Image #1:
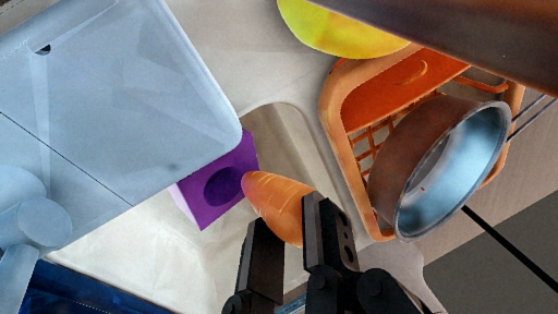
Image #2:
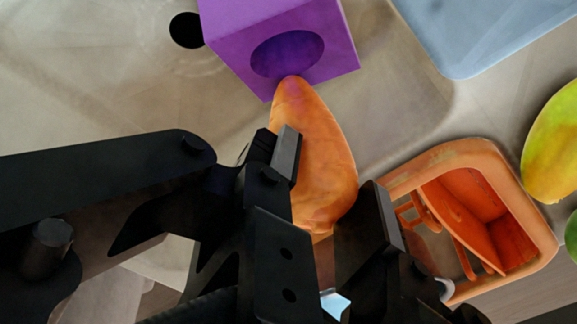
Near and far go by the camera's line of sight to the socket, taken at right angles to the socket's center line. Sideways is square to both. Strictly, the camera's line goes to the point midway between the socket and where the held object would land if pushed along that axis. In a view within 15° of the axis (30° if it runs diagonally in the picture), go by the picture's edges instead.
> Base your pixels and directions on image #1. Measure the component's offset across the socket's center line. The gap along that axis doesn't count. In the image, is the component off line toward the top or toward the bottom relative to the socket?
Toward the top
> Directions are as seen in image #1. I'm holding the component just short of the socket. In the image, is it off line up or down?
up
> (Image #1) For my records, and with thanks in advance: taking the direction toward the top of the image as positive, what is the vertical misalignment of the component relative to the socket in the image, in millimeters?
+11.1 mm
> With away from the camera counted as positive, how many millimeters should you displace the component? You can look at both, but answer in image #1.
-8.4 mm
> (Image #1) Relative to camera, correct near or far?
Near
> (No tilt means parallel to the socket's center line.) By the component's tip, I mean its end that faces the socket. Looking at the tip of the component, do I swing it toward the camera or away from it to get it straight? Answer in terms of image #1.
Away
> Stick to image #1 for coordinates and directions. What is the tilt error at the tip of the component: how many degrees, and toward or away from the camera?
3.5° toward the camera
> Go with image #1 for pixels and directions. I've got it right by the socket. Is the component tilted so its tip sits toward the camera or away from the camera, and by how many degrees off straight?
Tip toward the camera, 3.5°
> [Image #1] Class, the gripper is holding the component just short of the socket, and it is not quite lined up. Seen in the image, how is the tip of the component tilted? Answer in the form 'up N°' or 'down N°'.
down 2.3°
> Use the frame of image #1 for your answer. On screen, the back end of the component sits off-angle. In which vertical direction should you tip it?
Down
